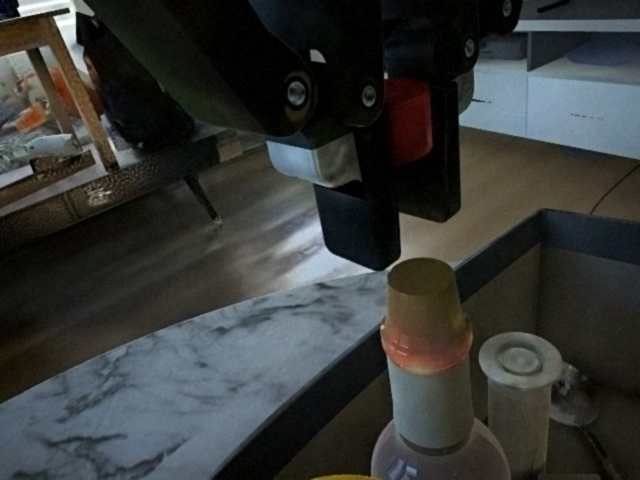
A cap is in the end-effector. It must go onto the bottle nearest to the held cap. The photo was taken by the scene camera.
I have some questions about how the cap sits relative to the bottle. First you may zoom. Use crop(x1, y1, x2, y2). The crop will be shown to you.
crop(240, 120, 540, 420)
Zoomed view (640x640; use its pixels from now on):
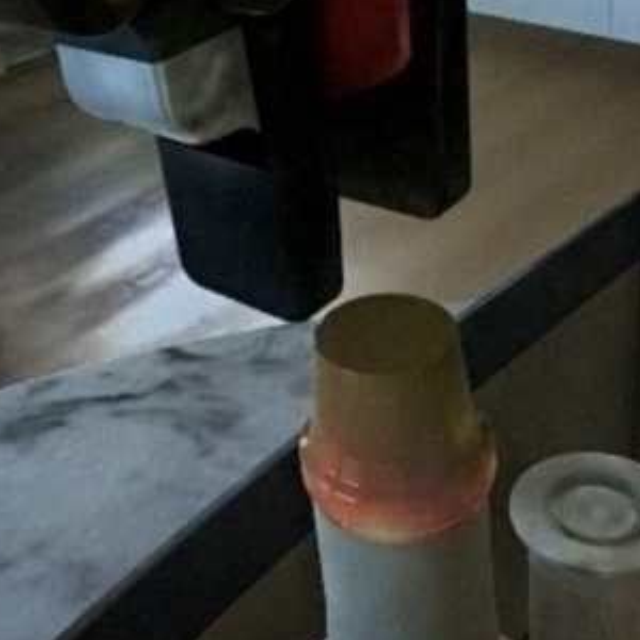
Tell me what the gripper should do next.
Move the cap 5.6 mm right and 7.8 mm closer to the camera. Then guide it straight on.
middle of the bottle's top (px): [384, 331]
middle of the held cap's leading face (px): [309, 61]
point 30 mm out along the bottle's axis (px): [363, 116]
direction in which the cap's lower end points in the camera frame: [0.17, 0.85, 0.50]
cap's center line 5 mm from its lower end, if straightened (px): [304, 21]
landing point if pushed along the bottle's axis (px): [337, 302]
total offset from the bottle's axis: 9.6 mm
